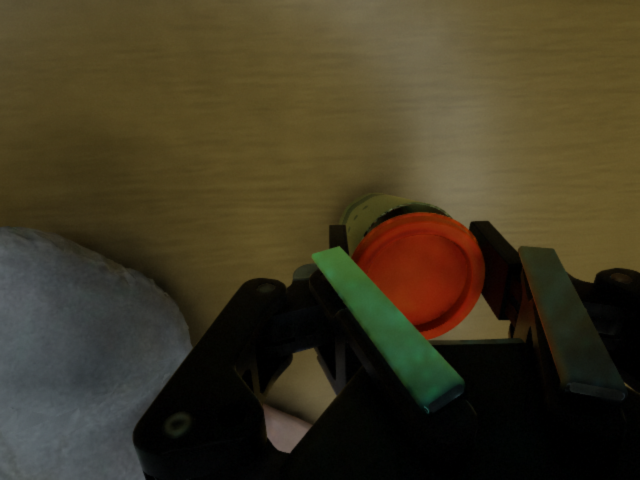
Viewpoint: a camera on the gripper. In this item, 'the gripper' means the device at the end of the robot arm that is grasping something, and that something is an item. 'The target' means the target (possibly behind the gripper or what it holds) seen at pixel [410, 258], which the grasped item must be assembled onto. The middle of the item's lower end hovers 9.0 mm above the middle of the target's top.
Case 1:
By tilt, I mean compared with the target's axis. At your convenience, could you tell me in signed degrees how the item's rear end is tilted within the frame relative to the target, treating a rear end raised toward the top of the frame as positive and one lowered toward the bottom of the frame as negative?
-7°

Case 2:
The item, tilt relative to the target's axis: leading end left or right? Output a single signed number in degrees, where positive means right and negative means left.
5

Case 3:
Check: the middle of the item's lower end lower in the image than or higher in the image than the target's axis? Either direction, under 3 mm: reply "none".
Lower

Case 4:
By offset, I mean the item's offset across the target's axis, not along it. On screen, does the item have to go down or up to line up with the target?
Up

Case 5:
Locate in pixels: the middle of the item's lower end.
(414, 276)

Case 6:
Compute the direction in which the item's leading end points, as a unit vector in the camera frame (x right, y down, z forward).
[-0.02, -0.37, 0.93]

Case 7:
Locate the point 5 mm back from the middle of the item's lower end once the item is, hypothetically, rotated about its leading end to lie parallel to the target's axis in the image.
(418, 281)

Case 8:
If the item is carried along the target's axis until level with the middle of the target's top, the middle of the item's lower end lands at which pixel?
(406, 269)
